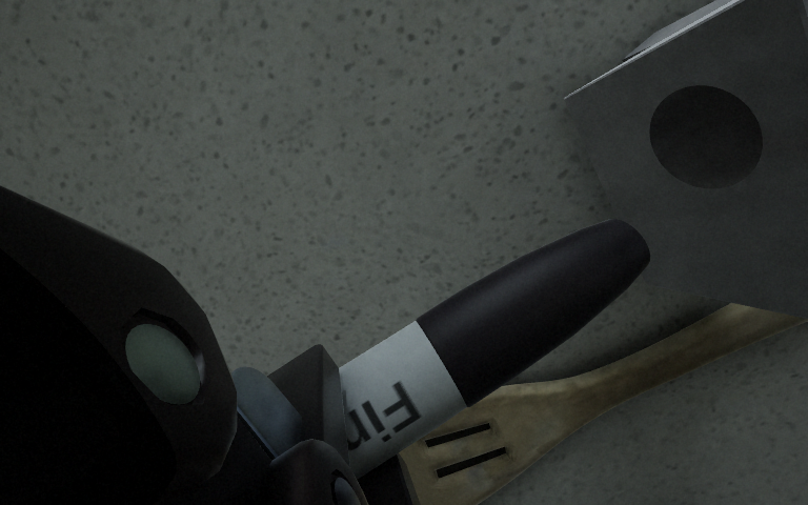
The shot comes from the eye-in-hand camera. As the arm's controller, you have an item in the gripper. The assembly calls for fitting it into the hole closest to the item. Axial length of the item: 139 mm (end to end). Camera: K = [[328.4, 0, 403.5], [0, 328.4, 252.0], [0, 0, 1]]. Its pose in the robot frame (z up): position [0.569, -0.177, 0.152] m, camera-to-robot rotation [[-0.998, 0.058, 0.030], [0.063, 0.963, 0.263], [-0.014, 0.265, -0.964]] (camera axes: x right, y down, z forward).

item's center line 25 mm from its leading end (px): (538, 299)
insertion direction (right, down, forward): [0.85, -0.52, 0.11]
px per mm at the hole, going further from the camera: 4.1
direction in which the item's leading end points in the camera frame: [0.85, -0.51, 0.09]
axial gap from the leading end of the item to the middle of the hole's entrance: 31.8 mm
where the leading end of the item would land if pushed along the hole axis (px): (726, 176)
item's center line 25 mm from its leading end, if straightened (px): (540, 300)
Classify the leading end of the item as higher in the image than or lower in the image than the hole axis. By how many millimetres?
10.7 mm lower
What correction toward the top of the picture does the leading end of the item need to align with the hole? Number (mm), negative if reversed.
10.7
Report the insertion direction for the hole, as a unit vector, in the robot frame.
[-0.87, -0.42, -0.25]
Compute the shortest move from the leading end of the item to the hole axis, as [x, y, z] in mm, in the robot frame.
[5.2, -8.9, -3.4]
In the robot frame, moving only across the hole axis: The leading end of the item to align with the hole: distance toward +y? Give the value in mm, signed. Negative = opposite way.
-8.9
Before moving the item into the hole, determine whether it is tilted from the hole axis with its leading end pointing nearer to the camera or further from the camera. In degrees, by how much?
1 degree nearer
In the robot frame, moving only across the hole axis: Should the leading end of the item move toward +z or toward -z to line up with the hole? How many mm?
3.4 mm -z
